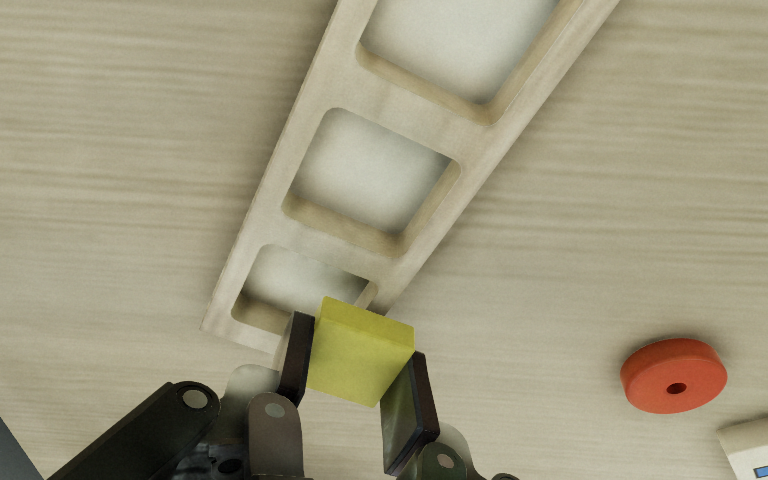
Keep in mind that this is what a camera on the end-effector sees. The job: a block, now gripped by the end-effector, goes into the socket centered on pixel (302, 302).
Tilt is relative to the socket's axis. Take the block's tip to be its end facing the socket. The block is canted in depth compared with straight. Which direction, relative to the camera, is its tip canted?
Away from the camera
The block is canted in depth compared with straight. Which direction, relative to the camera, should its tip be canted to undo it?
Toward the camera
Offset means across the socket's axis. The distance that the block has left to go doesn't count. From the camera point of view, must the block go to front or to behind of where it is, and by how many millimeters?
To front, 7.6 mm
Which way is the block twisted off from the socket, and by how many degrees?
Counterclockwise, 2.2°
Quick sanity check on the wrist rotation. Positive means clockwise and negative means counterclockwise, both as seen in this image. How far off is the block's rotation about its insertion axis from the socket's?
-2.2°
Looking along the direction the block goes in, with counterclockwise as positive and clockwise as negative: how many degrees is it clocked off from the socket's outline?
2.2°
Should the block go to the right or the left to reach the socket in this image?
The left
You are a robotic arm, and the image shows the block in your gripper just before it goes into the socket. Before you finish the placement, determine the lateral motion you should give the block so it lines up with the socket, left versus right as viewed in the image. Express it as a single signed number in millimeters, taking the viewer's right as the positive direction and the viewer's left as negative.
-17.9 mm
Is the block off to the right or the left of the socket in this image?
The right
